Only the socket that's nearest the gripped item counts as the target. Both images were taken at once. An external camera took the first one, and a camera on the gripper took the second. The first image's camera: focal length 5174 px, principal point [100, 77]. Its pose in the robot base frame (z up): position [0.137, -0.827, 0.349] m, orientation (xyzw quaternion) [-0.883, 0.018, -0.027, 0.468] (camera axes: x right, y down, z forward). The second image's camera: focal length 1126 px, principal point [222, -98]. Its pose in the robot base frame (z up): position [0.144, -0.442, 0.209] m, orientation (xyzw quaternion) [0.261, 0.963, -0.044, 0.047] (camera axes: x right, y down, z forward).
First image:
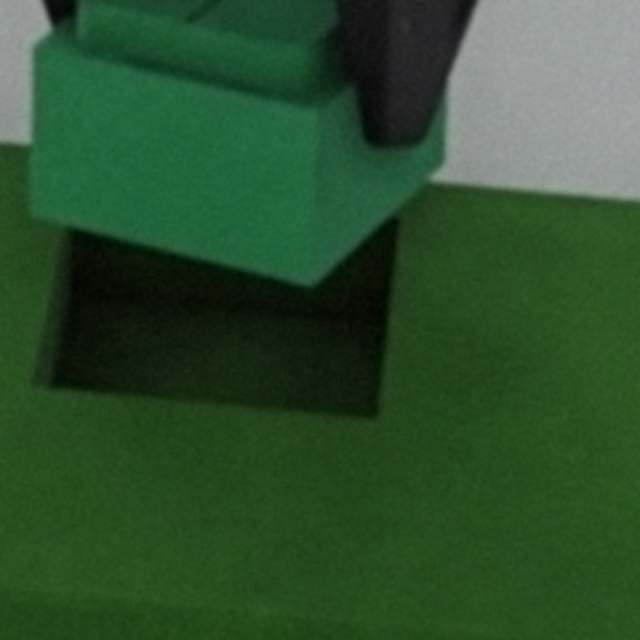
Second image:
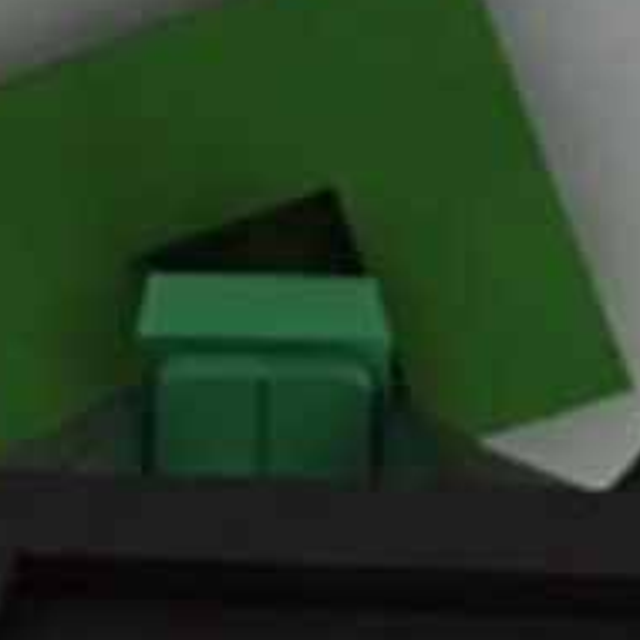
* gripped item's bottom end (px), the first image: [240, 190]
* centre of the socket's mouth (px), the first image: [220, 300]
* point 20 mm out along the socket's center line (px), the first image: [229, 140]
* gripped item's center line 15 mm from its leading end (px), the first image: [243, 57]
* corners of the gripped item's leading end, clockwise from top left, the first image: [28, 216], [173, 99], [446, 164], [312, 288]
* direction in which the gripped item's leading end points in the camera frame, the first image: [-0.01, 0.91, 0.43]
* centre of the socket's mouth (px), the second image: [266, 331]
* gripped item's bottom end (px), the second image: [260, 382]
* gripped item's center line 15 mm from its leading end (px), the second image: [260, 440]
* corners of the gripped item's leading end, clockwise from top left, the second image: [150, 272], [374, 278], [368, 492], [148, 485]
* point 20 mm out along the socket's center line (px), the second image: [255, 378]
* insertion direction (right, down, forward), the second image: [0.11, 0.06, 0.99]
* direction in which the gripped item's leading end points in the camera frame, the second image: [0.03, -0.07, 1.00]
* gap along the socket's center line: 11.7 mm
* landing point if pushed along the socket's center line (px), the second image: [266, 355]
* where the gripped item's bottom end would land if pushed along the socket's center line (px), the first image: [234, 282]
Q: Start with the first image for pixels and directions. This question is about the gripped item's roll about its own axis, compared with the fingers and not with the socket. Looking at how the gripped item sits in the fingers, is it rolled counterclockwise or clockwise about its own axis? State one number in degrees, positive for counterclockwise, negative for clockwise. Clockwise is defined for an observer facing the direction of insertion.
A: 0
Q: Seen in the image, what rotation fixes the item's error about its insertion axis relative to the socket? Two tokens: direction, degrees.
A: anticlockwise 22
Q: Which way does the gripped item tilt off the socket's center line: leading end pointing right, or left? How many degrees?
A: 2° right
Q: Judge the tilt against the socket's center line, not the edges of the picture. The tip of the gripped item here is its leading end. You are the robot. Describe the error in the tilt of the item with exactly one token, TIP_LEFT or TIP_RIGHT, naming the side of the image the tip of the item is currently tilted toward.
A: TIP_RIGHT
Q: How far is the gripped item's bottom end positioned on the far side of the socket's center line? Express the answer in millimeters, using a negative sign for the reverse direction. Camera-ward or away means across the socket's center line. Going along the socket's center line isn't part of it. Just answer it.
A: 3.2
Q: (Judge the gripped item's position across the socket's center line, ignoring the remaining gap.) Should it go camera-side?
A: Yes.
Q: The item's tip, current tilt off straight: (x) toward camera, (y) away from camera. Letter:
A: x
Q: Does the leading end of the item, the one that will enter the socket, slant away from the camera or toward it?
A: toward
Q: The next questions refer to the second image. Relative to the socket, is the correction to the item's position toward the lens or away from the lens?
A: Toward the lens
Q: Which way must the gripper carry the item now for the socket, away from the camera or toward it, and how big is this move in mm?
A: Toward the camera, 3.4 mm.
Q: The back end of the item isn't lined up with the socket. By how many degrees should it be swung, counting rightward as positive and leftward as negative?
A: -7°
